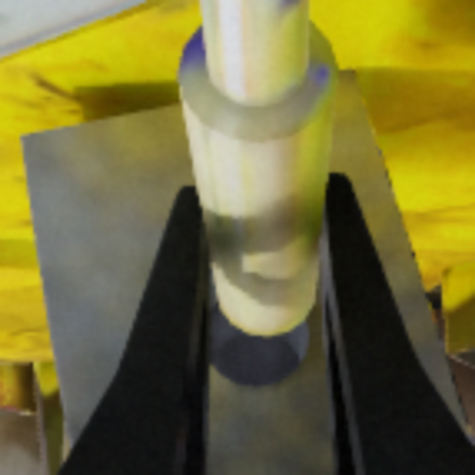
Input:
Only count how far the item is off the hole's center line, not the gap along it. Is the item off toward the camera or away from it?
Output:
away
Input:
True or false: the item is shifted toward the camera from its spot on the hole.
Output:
False
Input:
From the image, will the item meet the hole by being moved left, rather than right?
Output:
Yes
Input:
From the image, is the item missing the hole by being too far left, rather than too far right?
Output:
No
